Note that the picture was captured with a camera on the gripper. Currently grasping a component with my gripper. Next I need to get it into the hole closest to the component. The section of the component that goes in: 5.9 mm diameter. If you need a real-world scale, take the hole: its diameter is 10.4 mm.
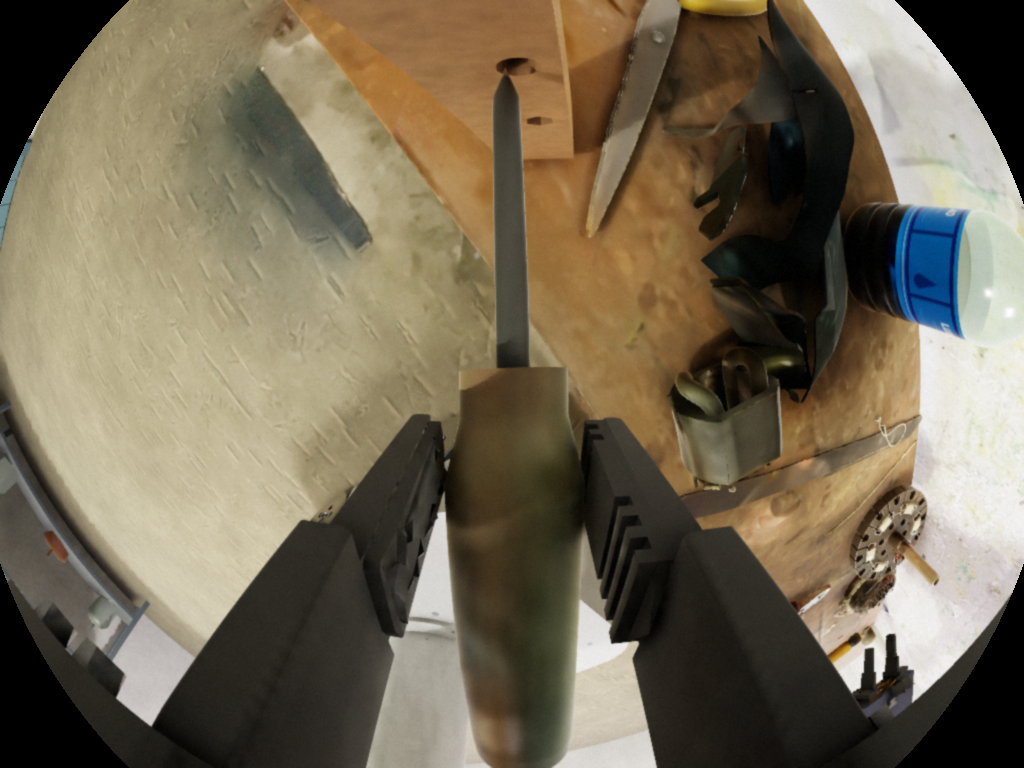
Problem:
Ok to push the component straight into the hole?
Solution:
Not yet. Swing the component's back end 21° away from the camera, pivoting on its leading end. Move the component 3 mm right. Then push it straight in.
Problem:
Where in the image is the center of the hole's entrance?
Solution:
(517, 67)
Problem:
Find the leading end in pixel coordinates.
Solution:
(505, 67)
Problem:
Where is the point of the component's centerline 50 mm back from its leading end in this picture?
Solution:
(511, 252)
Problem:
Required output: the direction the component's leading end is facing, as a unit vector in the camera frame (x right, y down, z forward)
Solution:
[-0.03, -1.00, 0.00]
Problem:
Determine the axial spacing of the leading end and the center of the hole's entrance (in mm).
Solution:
0 mm
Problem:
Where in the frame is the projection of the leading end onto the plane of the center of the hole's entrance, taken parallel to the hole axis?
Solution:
(505, 66)
